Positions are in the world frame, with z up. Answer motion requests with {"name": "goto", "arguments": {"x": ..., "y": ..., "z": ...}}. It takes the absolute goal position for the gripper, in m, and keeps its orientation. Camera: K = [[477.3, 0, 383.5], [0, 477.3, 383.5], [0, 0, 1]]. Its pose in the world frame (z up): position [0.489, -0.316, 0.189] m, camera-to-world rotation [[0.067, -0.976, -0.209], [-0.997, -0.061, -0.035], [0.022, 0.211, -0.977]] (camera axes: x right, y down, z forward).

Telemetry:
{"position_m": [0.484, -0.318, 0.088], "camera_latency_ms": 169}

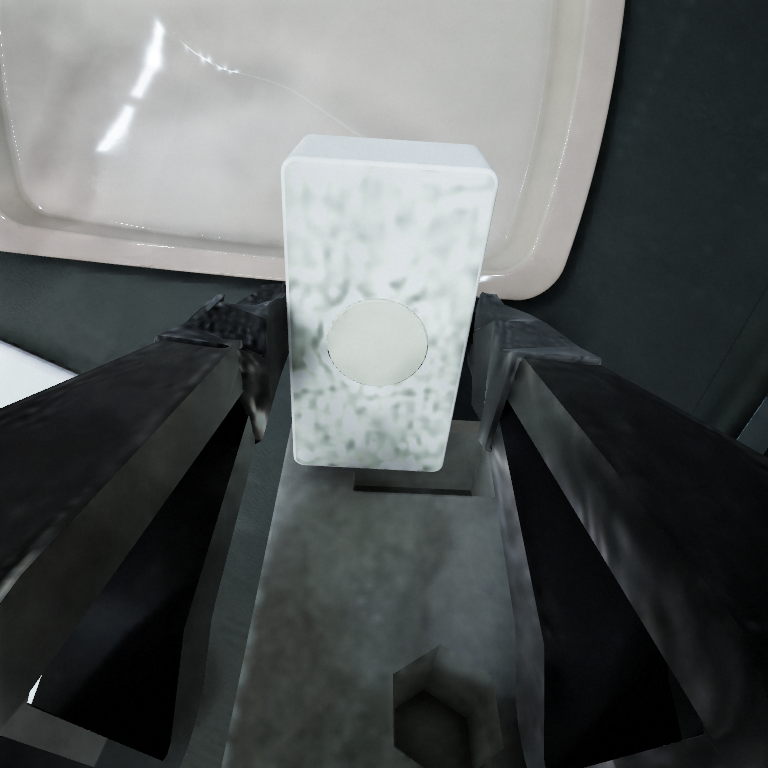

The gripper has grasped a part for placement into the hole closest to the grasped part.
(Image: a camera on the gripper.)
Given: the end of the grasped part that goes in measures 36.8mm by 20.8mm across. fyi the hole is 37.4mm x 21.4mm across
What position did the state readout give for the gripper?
[0.484, -0.318, 0.088]
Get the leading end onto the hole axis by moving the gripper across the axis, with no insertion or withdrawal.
{"name": "goto", "arguments": {"x": 0.482, "y": -0.333, "z": 0.091}}
